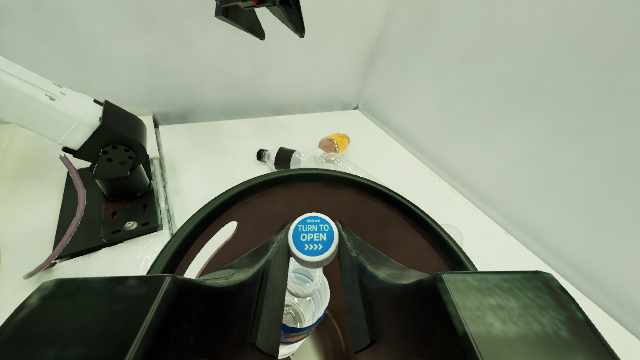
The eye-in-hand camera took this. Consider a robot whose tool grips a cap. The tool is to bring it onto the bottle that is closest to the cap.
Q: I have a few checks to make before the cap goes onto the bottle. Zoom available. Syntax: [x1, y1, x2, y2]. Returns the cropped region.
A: [250, 220, 360, 330]
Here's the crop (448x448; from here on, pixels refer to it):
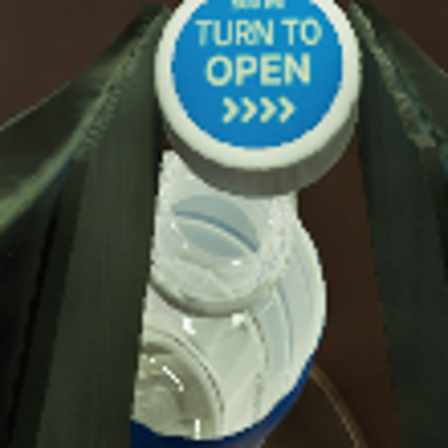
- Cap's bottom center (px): (260, 95)
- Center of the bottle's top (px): (229, 194)
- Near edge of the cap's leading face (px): (226, 193)
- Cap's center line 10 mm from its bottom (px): (258, 73)
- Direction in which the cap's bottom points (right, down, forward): [0.00, 0.57, 0.82]
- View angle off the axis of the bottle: 25°
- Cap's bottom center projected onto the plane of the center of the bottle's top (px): (225, 185)
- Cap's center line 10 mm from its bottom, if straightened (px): (273, 61)
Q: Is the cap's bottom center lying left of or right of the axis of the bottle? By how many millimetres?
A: Left, 1 mm
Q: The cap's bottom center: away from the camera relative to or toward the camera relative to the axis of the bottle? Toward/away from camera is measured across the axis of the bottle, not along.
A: Away
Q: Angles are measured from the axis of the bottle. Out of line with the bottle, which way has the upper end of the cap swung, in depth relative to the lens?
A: Toward the lens
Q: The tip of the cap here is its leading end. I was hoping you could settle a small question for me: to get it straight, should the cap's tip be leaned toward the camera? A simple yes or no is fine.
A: Yes
